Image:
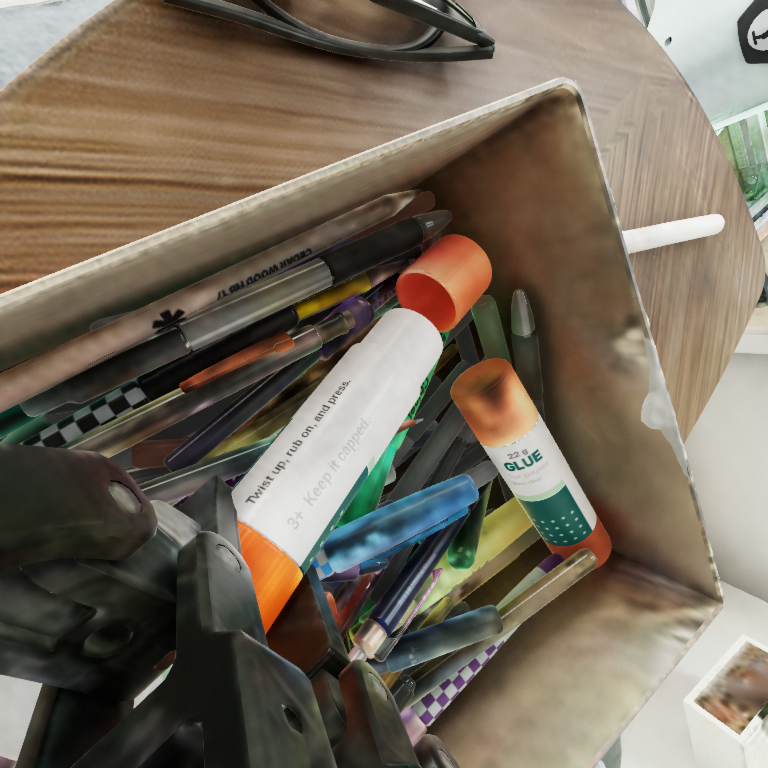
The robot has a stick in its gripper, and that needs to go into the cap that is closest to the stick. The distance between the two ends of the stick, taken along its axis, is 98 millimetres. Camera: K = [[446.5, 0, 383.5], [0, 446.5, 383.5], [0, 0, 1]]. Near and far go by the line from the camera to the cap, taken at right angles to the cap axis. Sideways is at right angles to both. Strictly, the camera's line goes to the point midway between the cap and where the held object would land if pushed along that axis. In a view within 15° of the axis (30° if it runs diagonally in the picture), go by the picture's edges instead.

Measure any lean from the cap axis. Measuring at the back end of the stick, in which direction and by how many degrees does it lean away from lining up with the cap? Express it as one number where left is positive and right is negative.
-4.8°

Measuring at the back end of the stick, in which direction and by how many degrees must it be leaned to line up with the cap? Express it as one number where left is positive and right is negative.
+4.8°

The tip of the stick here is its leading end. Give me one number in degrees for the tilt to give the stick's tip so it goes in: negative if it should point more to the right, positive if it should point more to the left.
-4.8°

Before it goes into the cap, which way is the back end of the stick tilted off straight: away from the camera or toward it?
The back end is tilted 5.3° toward the camera.

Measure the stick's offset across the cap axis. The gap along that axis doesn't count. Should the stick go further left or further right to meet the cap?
left

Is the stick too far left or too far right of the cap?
right
